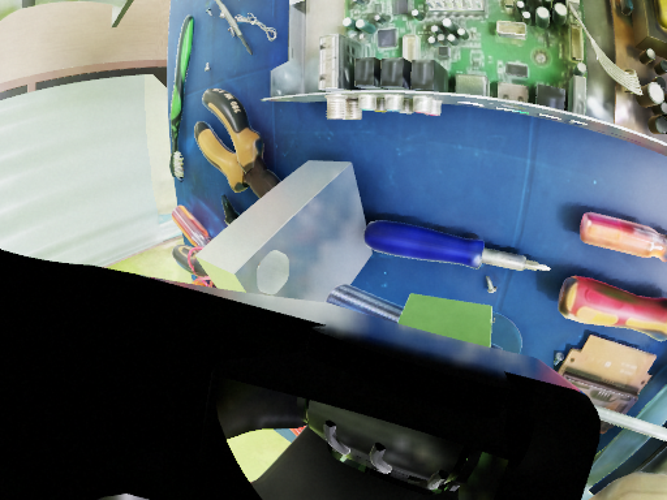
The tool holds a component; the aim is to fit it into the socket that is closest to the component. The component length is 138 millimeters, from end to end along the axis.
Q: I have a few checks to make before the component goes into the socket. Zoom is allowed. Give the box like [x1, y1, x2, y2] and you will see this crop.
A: [230, 210, 390, 370]
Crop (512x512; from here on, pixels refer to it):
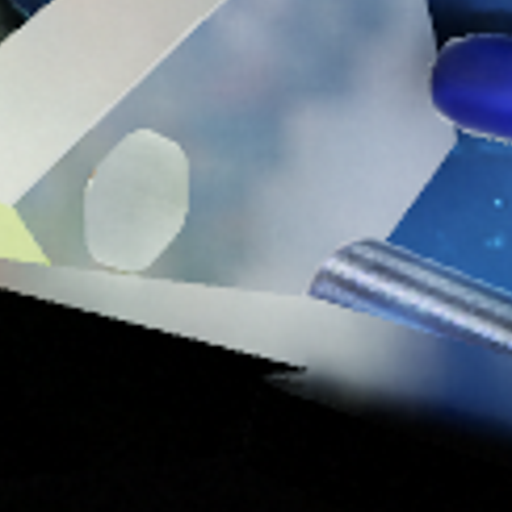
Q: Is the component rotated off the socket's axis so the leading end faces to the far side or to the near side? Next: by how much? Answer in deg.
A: 7° to the far side
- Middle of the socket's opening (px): (138, 202)
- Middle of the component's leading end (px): (337, 294)
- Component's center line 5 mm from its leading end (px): (371, 310)
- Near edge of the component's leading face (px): (299, 280)
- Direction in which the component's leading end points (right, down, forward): [-0.72, -0.24, 0.66]
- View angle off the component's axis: 53°
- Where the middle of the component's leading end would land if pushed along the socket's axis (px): (136, 218)
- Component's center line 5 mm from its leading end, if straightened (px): (375, 307)
